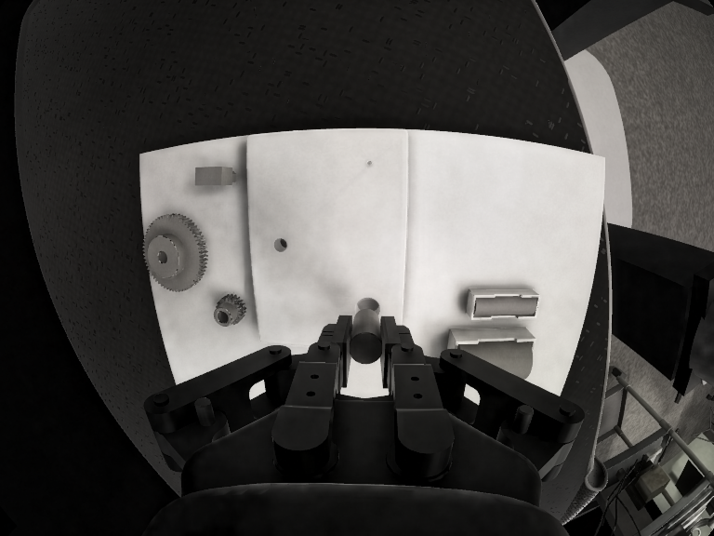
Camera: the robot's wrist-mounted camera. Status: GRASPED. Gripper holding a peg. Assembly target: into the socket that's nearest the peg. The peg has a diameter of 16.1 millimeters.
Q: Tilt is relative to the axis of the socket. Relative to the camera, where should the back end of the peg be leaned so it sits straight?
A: Away from the camera
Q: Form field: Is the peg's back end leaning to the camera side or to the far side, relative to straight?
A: The back end leans 10° to the camera side.
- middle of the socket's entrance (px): [367, 309]
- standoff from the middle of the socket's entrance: 1.9 cm
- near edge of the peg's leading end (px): [367, 308]
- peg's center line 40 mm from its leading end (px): [365, 342]
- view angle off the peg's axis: 15°
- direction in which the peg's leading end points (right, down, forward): [0.04, -0.09, 0.99]
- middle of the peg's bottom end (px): [366, 321]
